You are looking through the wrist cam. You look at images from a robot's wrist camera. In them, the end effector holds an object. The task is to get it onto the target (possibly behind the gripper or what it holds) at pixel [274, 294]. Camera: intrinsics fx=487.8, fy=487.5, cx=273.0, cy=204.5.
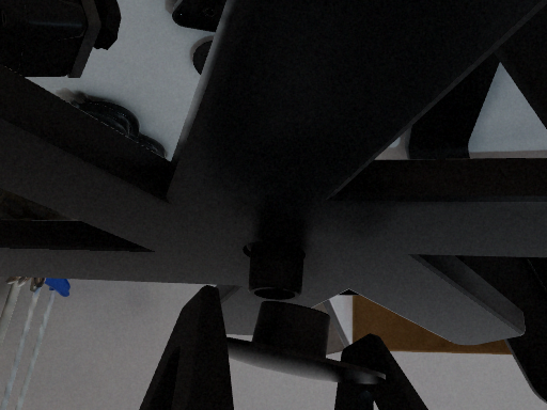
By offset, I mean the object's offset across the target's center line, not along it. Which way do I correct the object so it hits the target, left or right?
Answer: left
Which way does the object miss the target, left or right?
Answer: right
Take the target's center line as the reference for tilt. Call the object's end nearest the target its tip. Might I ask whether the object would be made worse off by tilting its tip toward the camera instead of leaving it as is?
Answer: Yes
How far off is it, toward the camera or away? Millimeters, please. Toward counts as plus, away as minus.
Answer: +2.8 mm
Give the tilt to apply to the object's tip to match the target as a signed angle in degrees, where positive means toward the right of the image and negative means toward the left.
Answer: -8°
